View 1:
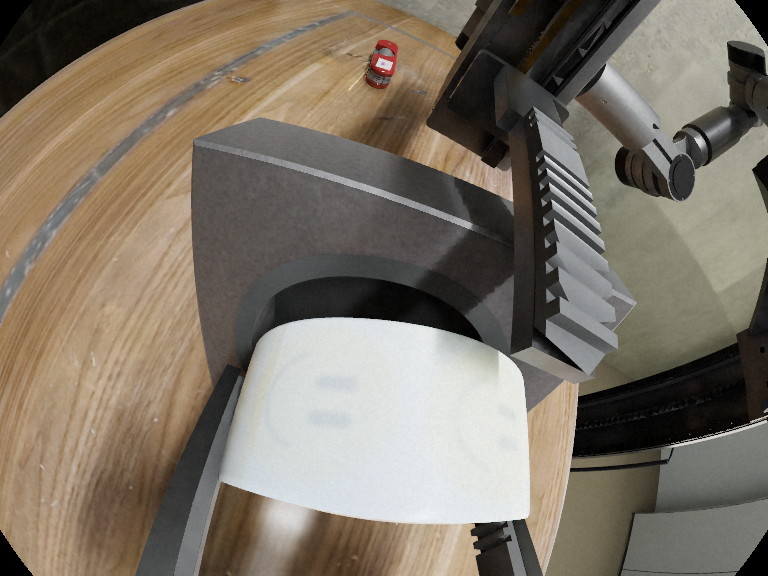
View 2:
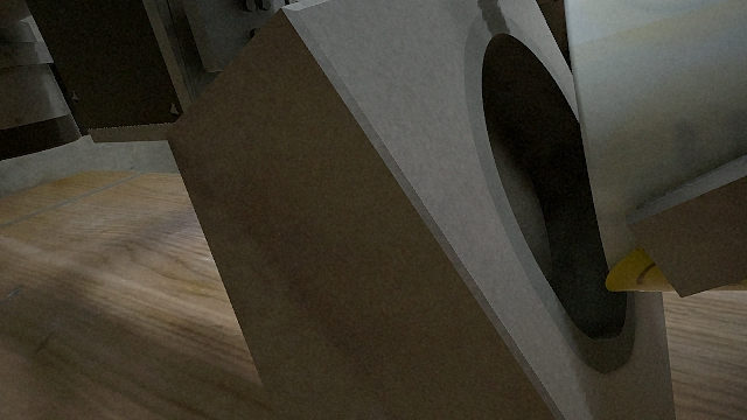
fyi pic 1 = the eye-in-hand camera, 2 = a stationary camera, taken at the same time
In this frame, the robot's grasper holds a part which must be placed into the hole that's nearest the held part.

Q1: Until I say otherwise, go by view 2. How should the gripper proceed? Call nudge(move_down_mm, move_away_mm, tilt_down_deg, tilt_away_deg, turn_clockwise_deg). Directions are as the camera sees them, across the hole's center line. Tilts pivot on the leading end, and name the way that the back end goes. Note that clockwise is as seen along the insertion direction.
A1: nudge(7.9, -1.6, -12, -9, 0)
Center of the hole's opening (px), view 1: [363, 377]
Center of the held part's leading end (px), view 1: [383, 390]
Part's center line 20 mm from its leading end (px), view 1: [372, 470]
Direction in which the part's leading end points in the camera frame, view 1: [0.13, -0.77, 0.62]
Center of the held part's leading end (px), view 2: [588, 131]
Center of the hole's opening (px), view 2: [565, 178]
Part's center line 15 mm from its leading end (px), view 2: [677, 113]
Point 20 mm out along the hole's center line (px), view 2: [675, 142]
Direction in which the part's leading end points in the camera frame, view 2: [-0.85, 0.12, 0.52]
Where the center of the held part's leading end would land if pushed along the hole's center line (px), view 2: [554, 144]
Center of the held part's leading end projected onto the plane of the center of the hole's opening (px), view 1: [386, 368]
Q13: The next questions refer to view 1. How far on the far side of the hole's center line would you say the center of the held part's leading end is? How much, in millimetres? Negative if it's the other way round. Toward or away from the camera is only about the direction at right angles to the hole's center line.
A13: -5.6
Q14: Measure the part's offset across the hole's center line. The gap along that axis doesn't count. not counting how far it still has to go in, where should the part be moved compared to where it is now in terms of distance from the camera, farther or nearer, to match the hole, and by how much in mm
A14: farther, 5.6 mm
